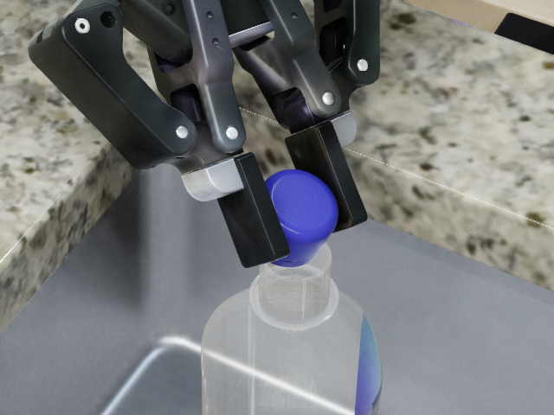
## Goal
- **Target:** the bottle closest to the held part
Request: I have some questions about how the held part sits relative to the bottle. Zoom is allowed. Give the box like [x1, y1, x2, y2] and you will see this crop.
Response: [210, 150, 400, 340]
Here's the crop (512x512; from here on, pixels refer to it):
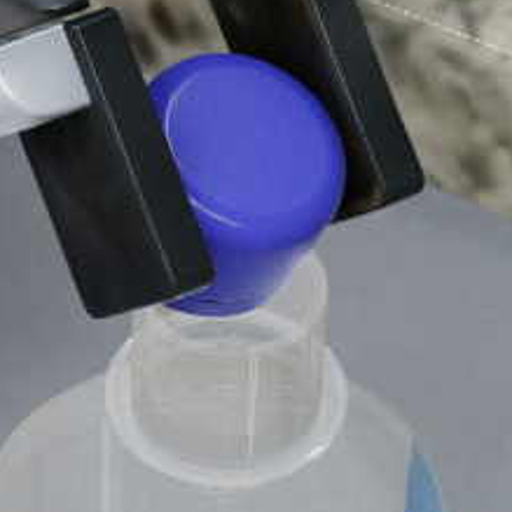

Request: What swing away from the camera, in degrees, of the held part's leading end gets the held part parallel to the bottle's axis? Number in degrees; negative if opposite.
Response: -12

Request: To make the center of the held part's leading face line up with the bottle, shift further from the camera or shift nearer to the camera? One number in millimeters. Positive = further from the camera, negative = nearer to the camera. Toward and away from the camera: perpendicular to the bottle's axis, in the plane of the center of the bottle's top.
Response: -4.7

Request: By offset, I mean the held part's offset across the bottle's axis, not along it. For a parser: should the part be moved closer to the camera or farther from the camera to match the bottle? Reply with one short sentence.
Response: It should be moved closer to the camera.

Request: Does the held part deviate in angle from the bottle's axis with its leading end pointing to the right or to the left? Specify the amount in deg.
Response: left, 20°

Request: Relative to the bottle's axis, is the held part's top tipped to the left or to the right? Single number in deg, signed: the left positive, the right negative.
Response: -20
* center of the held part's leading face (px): [192, 216]
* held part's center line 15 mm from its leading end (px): [233, 159]
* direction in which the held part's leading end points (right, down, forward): [-0.35, 0.50, 0.80]
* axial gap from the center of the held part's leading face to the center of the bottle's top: 7.8 mm
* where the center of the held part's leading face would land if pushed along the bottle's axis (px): [191, 258]
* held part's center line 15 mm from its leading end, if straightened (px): [195, 135]
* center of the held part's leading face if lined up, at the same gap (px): [232, 244]
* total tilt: 23°
